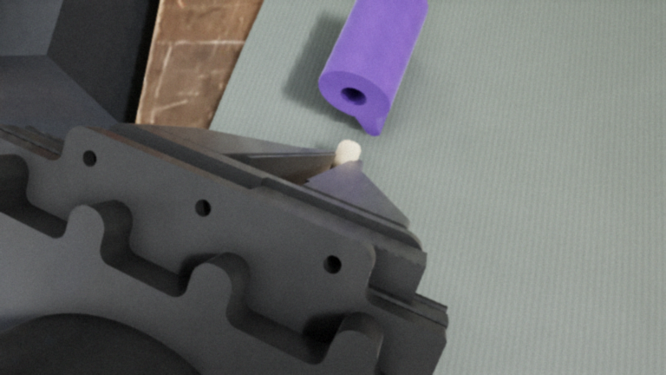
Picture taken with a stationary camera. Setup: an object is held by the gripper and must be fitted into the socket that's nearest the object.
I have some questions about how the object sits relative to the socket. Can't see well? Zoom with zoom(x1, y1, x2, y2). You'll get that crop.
zoom(300, 60, 410, 170)
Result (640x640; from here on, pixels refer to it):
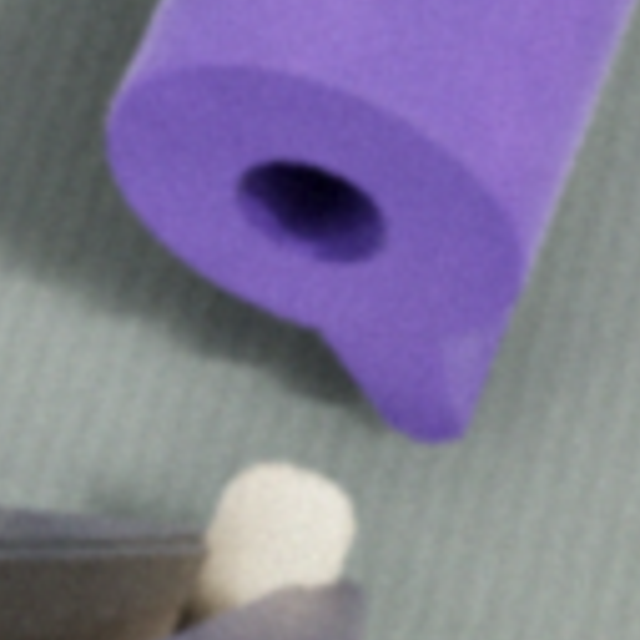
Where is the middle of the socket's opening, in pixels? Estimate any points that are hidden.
[311, 213]
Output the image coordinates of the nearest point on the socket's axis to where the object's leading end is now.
[233, 394]
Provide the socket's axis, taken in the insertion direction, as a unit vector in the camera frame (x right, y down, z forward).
[0.36, -0.88, 0.31]
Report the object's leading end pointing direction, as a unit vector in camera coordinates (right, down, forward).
[0.36, -0.88, 0.30]
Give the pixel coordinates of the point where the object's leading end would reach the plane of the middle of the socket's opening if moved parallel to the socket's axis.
[373, 310]
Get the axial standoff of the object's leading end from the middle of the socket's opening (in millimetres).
13.0 mm
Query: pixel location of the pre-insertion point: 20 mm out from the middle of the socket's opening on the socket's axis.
[189, 495]
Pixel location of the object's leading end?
[300, 484]
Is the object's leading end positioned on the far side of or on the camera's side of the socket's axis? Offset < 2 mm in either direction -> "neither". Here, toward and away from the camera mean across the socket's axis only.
Far side
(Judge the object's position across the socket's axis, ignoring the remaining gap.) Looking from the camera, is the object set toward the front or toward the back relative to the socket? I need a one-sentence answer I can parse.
It is set toward the back.
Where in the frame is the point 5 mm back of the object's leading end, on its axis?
[272, 555]
